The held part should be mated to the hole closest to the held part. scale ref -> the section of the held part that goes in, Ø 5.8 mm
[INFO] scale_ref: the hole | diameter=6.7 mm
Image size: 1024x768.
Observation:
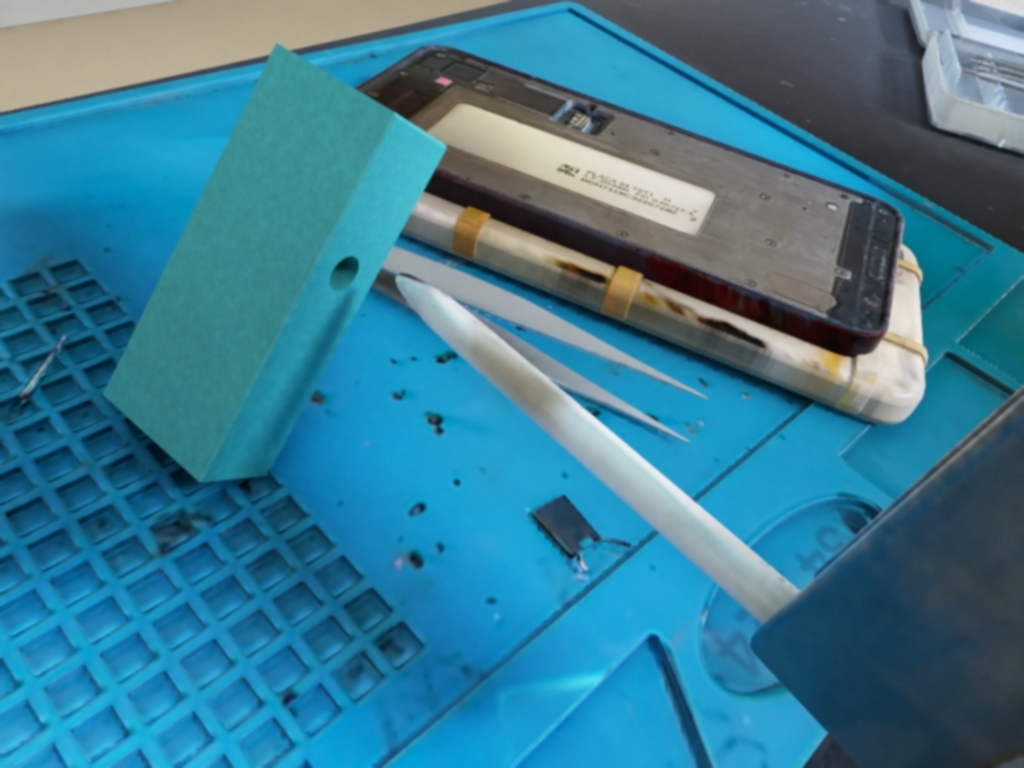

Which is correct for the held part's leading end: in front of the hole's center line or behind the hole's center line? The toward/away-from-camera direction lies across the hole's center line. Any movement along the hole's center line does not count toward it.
behind

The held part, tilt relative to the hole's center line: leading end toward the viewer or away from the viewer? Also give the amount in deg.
away, 8 degrees

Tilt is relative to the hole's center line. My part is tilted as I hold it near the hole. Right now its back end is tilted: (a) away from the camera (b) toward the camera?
b

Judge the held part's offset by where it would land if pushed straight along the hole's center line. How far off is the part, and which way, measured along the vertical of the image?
5 mm toward the top

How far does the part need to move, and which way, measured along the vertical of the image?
5 mm toward the bottom

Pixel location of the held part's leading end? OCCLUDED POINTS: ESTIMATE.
(400, 277)

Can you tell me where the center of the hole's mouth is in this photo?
(344, 273)

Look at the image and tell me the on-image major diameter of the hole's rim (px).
40 px

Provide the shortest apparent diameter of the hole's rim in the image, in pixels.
23 px

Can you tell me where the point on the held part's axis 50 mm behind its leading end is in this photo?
(617, 466)

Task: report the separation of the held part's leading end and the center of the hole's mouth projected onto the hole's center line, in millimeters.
8 mm

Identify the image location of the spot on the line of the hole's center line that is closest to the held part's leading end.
(379, 298)
